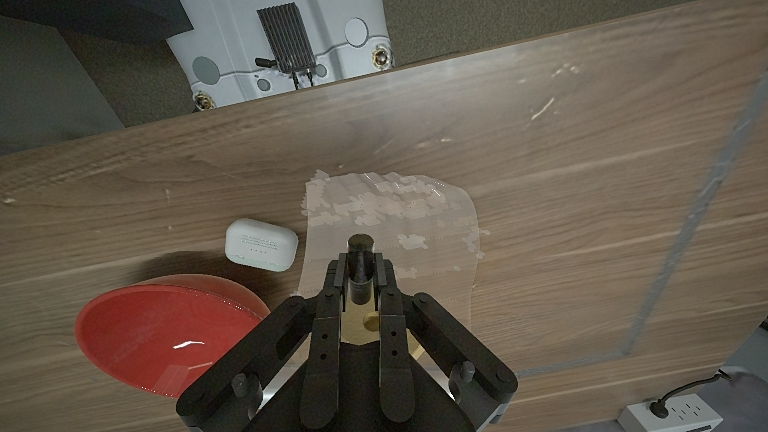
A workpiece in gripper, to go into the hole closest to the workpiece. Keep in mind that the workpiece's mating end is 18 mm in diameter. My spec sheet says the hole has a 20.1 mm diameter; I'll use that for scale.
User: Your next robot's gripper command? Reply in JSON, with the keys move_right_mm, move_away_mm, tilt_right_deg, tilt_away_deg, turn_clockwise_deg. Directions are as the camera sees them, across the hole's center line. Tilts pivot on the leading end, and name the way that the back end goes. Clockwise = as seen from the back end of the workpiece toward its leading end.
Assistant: {"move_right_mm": 12.6, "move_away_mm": 0.5, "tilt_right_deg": 1, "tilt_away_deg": 9, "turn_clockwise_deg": 0}
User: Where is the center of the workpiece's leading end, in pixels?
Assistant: (360, 295)
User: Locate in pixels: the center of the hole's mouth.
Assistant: (373, 321)
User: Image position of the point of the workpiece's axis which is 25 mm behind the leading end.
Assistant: (360, 276)
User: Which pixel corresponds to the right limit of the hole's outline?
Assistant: (384, 321)
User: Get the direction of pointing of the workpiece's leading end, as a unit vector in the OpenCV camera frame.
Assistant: [-0.06, 0.80, 0.59]
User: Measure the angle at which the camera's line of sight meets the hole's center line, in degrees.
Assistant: 38
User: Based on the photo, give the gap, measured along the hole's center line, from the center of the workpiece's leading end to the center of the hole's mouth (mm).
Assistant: 32
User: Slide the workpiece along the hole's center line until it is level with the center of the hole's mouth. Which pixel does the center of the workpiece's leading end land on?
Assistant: (359, 321)
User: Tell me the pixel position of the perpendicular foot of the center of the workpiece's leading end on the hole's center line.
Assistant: (375, 296)
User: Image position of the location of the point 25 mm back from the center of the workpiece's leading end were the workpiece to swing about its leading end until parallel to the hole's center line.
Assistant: (361, 272)
